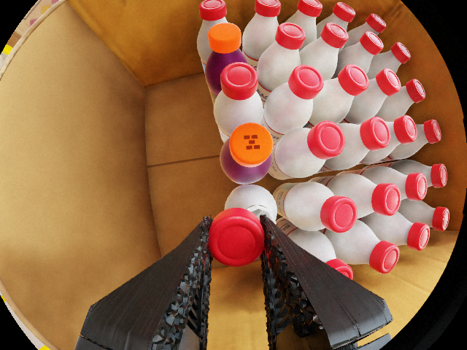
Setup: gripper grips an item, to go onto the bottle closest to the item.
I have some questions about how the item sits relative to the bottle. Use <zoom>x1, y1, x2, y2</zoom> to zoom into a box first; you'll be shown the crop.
<zoom>170, 160, 300, 290</zoom>
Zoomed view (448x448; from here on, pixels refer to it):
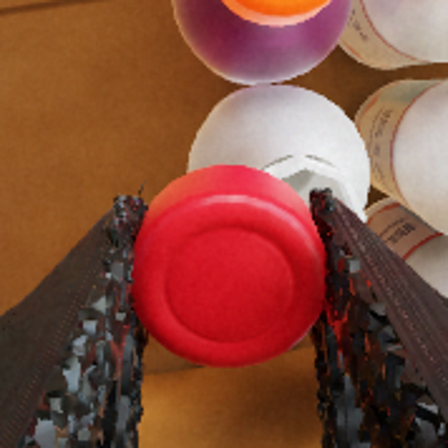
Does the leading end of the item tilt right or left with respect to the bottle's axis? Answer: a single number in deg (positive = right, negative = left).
-1
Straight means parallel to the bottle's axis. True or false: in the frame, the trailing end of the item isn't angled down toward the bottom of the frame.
False
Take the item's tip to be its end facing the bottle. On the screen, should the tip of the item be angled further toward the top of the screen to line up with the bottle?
No
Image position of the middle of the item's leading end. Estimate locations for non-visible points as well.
[227, 251]
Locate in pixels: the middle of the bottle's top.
[305, 221]
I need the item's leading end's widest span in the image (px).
183
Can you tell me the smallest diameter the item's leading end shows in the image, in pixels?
165
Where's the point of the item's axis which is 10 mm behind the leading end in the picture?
[228, 276]
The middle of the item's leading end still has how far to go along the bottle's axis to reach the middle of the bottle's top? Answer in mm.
Can't tell exactly from nearly end-on: probably 16 to 29 mm. A side view would settle it.
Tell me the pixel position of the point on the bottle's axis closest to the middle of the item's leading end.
[321, 249]
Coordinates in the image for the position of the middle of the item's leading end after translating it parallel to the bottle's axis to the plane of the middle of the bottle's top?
[227, 223]
